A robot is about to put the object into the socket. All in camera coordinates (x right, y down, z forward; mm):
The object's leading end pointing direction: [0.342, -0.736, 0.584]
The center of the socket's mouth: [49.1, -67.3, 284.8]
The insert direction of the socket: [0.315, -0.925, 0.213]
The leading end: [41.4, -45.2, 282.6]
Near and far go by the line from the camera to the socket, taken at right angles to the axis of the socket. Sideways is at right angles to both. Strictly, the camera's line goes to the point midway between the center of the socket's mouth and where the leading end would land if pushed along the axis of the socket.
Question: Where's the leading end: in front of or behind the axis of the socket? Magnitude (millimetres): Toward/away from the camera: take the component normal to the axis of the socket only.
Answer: Behind, 2.8 mm
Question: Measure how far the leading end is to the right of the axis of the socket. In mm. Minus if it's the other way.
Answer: -0.5
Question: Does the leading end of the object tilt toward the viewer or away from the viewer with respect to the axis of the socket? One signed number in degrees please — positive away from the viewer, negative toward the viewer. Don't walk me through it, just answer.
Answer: 24
